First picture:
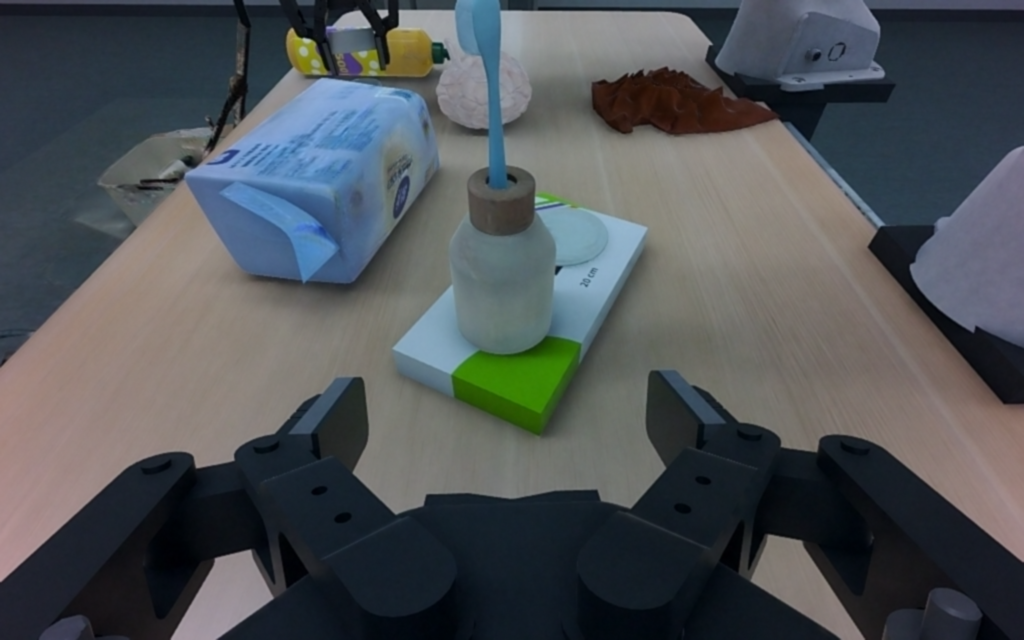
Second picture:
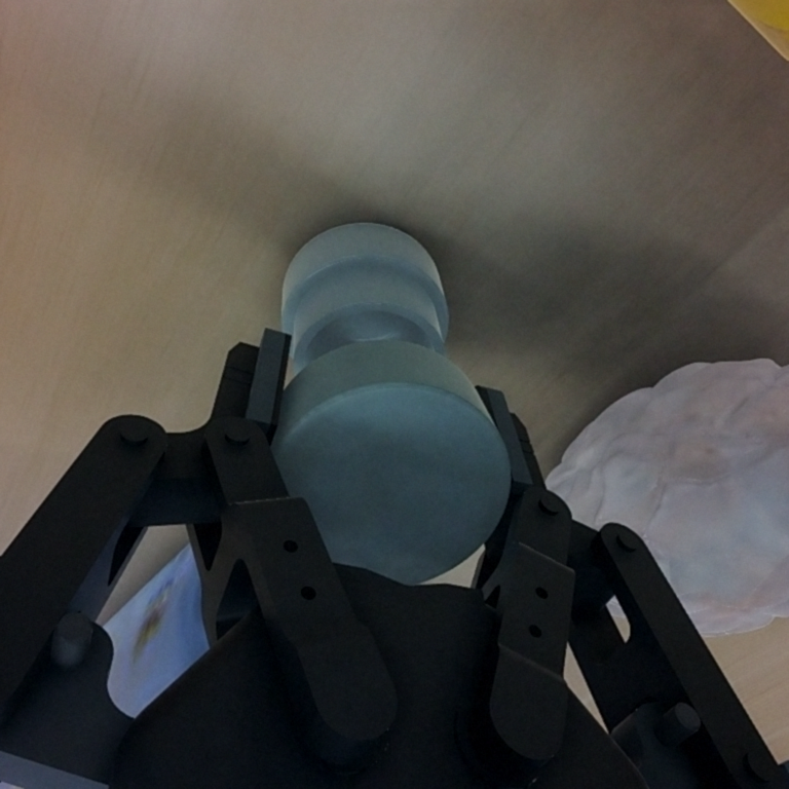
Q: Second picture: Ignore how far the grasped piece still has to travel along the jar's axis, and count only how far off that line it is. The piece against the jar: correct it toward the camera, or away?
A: away
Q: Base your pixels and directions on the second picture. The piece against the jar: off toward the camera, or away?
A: toward the camera
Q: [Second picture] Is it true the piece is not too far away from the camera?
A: Yes
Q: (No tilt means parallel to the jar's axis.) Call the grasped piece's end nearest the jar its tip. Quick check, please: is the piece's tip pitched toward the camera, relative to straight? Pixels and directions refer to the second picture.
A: No
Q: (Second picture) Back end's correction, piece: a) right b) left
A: b
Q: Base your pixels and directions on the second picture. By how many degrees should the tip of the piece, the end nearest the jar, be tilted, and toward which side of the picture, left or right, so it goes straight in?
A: 3° to the right
